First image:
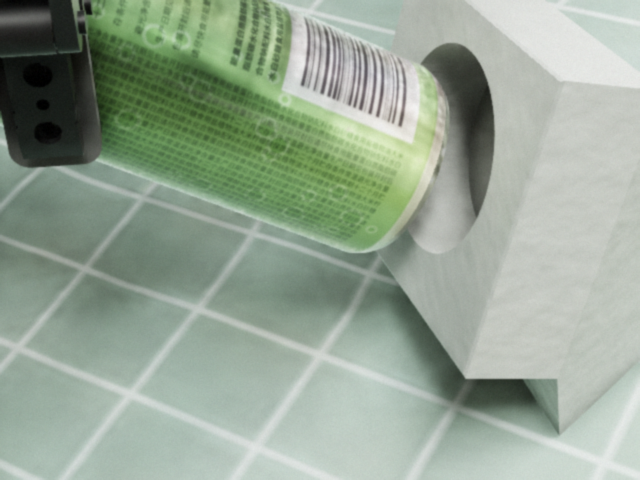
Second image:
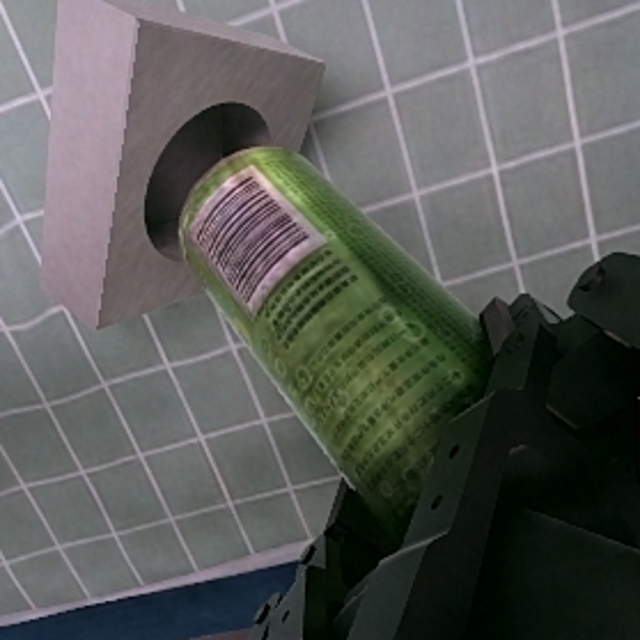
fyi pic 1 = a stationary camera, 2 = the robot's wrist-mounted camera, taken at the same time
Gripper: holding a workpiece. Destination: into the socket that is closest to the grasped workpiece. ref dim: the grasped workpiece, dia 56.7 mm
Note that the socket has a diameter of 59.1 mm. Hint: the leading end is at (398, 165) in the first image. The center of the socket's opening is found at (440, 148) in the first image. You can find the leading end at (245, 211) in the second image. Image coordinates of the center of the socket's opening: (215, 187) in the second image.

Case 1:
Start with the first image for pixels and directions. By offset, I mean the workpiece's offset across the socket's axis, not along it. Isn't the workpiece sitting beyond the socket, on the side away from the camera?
Yes

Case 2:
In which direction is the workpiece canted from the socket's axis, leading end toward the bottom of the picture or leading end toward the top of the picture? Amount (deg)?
down, 16 degrees

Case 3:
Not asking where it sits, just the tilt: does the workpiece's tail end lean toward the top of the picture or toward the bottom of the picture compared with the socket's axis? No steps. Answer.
up

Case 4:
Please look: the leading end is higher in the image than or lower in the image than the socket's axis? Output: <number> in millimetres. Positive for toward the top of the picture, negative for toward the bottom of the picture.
-6

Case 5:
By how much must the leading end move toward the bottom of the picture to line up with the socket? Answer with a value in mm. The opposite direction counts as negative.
-6

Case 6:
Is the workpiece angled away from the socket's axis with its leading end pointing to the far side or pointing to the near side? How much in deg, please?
0 degrees
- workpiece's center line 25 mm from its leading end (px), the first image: (323, 134)
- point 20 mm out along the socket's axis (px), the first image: (376, 143)
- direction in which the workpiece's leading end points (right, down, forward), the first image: [0.86, 0.31, 0.40]
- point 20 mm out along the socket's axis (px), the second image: (257, 214)
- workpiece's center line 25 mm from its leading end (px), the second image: (283, 253)
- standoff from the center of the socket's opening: 8 mm
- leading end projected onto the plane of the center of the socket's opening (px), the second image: (228, 200)
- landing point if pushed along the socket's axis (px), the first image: (424, 166)

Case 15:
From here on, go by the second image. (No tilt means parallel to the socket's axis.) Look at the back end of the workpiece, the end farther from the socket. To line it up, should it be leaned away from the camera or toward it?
Away

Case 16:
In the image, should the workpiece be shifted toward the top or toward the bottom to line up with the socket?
Toward the top

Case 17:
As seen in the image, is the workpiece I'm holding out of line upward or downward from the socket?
downward
